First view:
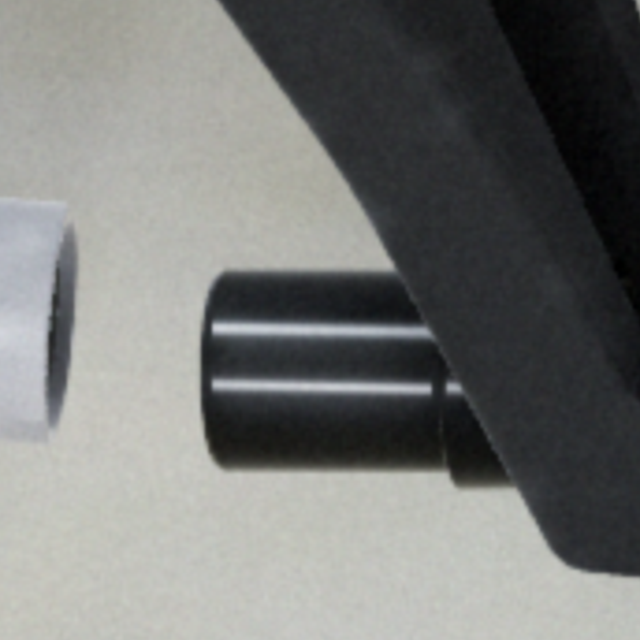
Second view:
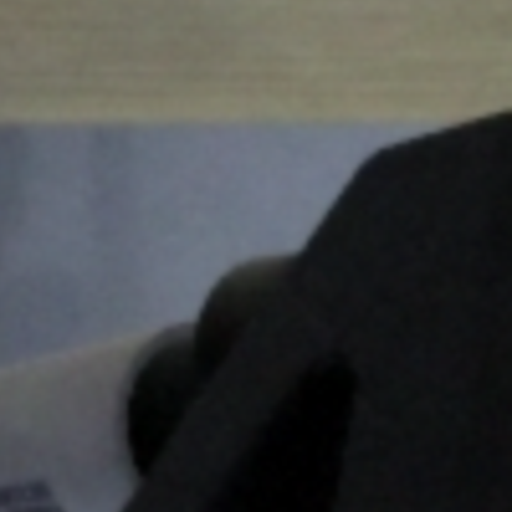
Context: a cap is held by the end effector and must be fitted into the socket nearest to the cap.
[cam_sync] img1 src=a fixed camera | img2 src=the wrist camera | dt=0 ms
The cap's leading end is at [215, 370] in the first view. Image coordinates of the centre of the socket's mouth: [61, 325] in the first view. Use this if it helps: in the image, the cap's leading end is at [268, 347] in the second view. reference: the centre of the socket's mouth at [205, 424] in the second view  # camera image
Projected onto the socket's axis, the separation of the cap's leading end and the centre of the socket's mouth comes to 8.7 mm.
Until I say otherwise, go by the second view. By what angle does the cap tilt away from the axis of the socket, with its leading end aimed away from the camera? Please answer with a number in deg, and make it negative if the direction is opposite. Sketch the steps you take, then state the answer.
If it were straight, the cap would be seen about 34° from end-on
It's seen about 31° from end-on
Its back end leans 34 - 31 = 3° closer to the camera, so its leading end points farther from the camera
So: 3
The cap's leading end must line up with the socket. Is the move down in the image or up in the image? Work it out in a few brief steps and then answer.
Leading end at [268, 347], socket at [205, 424]
Gap along the axis ≈ 8.7 mm
Pushed straight in, it lands at [199, 362]
Its miss has a component of 62.3 px up in the image
Scale that way ≈ 14.98 px/mm
Offset = 62.3 / 14.98 = 4.2 mm
So: down
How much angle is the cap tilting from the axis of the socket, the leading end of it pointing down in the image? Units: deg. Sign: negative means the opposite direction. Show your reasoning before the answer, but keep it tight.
Leading end at [268, 347]
10 mm back along its center line: [350, 345]
If it were straight, that would be at [355, 327]
The difference has a component of 16.2 px down in the image
At about 16.61 px/mm, that's 16.2 / 16.61 = 1.0 mm
Its back end leans asin(1.0 / 10) = 6° that way, so its leading end points up in the image
So: -6
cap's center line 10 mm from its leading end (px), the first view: [386, 370]
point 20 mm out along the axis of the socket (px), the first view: [406, 356]
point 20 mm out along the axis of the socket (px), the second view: [376, 394]
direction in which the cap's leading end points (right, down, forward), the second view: [-0.55, 0.20, 0.81]
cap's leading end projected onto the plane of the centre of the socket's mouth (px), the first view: [66, 357]
